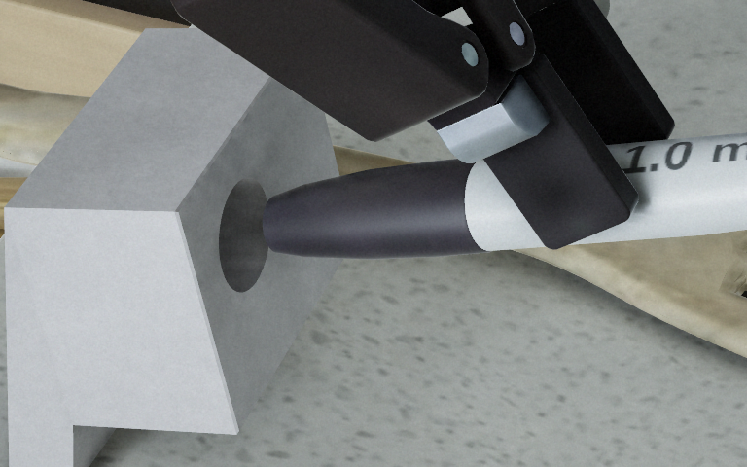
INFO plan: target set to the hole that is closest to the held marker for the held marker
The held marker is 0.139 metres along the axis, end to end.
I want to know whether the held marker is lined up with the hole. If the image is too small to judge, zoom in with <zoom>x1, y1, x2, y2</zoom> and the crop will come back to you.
<zoom>140, 0, 560, 420</zoom>
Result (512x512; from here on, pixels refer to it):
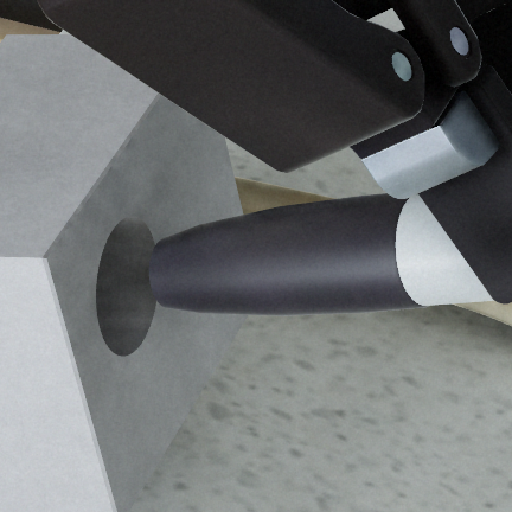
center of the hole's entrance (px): [127, 285]
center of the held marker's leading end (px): [166, 273]
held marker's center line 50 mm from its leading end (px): [415, 248]
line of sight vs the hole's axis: 65°
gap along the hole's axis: 9.2 mm
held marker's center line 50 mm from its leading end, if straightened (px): [428, 279]
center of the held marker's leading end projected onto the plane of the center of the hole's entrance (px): [120, 271]
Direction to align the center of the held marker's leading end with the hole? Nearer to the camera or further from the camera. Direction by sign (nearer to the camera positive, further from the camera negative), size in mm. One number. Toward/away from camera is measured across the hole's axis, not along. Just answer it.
-3.5
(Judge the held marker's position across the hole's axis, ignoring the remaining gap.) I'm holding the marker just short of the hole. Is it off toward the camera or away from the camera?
It's off toward the camera.
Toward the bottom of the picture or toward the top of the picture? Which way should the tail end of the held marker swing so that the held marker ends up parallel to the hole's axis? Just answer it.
down
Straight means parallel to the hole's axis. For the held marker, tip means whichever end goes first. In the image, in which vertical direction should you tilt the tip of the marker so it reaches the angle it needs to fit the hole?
Up
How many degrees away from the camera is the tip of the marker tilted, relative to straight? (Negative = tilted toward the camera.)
6°
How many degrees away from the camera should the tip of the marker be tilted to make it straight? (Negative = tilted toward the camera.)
-6°
